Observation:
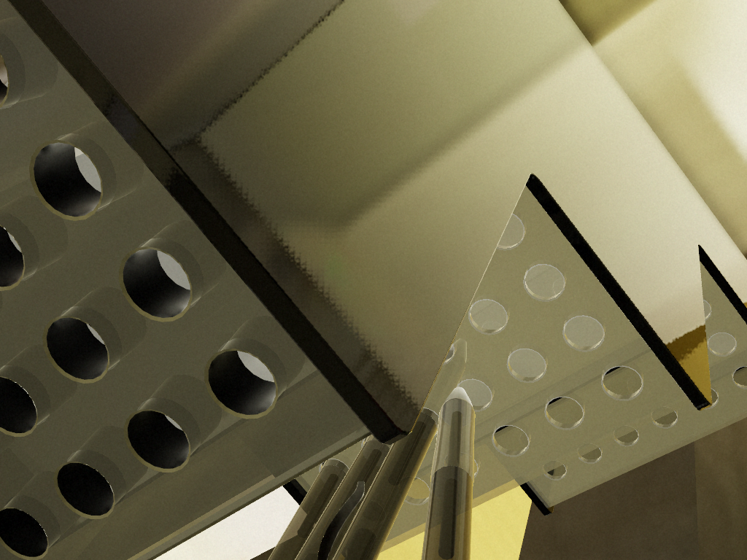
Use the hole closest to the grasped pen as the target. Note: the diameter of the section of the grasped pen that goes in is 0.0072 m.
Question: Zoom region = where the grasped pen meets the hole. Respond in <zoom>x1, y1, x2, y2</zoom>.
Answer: <zoom>400, 340, 520, 460</zoom>
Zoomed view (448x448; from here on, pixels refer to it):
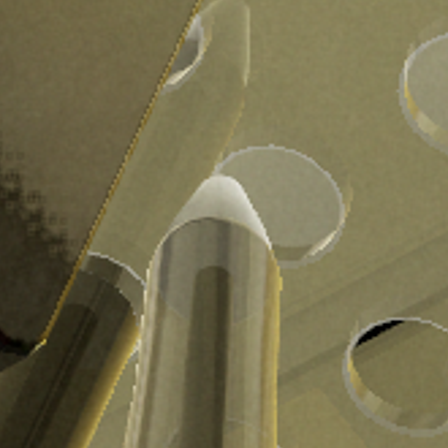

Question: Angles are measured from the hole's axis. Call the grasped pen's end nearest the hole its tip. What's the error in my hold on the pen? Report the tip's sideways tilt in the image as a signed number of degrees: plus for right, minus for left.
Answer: -8°

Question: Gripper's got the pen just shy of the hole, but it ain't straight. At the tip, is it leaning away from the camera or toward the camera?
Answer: Away

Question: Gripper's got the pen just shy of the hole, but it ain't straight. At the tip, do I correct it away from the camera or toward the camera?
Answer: Toward

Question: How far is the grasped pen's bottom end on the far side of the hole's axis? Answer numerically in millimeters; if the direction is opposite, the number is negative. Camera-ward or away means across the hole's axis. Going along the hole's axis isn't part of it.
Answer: -0.8

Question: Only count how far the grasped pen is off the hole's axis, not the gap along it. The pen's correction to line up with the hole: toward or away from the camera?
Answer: Away
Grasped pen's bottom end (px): [221, 190]
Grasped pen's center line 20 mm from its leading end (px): [212, 300]
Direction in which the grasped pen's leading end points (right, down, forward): [0.13, -0.31, 0.94]
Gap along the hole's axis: 2.3 mm
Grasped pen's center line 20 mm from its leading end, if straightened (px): [166, 318]
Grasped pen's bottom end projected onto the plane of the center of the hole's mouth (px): [227, 177]
